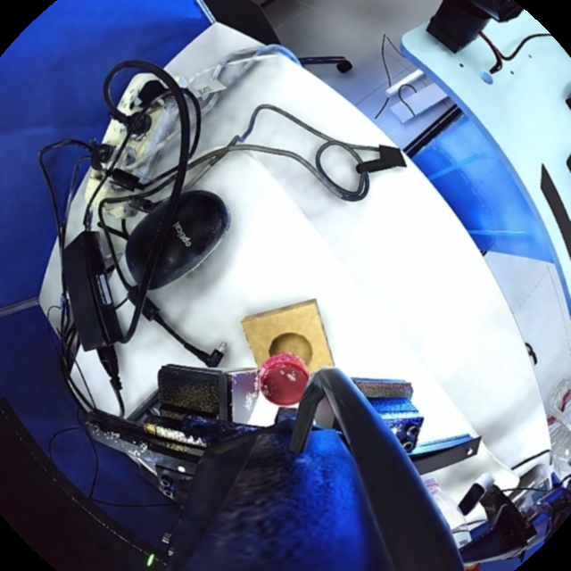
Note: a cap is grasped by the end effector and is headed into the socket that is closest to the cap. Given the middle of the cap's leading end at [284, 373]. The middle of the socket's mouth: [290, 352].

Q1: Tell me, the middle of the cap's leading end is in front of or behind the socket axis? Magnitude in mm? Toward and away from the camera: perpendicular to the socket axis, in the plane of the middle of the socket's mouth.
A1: Behind, 0.4 mm
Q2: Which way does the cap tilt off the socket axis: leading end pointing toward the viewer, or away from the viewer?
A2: Away
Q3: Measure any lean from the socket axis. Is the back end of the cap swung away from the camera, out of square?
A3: No
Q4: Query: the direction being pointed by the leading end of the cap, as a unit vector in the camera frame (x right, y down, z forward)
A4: [0.00, -0.04, 1.00]
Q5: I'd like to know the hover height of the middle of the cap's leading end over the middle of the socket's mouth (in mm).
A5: 31.6 mm
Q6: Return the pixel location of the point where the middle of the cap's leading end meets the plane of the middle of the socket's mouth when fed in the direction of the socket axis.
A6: [290, 353]
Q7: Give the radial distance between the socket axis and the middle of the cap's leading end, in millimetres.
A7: 0.6 mm
